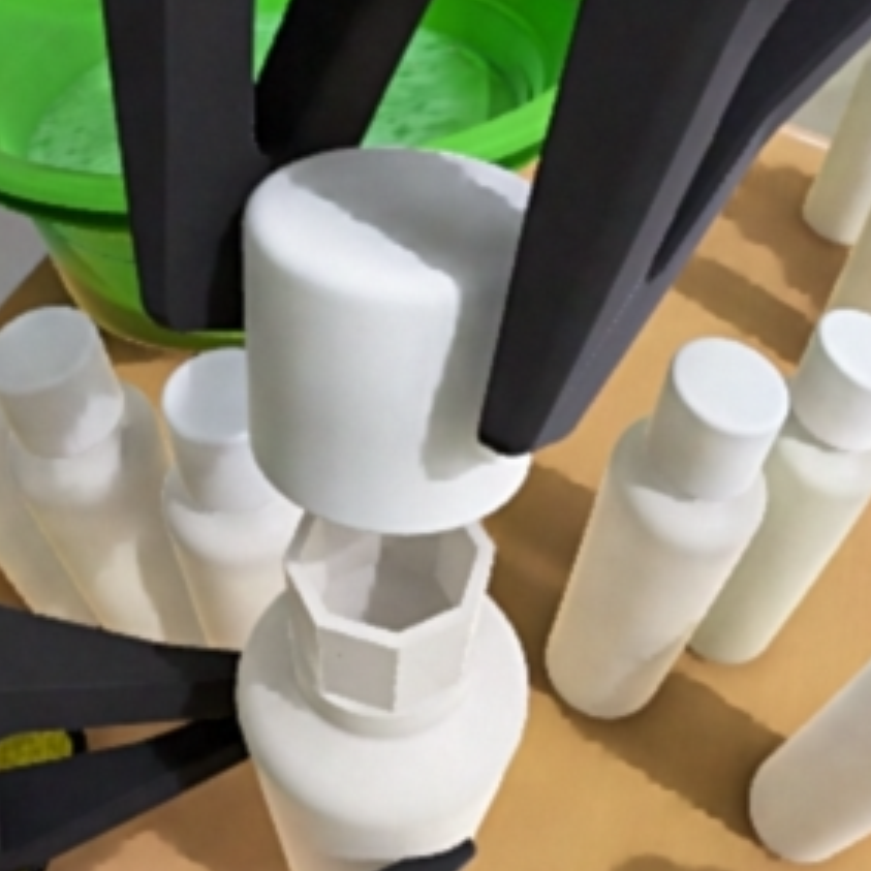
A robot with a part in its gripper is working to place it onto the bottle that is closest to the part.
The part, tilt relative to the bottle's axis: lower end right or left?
Left
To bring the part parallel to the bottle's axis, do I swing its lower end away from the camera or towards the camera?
Away
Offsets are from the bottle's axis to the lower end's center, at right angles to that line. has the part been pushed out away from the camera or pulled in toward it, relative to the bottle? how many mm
pushed out away from the camera, 6.5 mm
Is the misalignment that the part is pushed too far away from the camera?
Yes
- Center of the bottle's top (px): [388, 552]
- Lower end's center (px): [390, 434]
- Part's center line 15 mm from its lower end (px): [403, 291]
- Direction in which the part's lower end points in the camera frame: [-0.04, 0.61, 0.79]
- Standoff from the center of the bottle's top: 9.4 mm
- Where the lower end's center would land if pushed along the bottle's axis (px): [388, 496]
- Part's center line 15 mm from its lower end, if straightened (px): [392, 310]
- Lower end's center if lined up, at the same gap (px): [390, 492]
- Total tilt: 10.1°
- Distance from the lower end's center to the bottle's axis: 6.5 mm
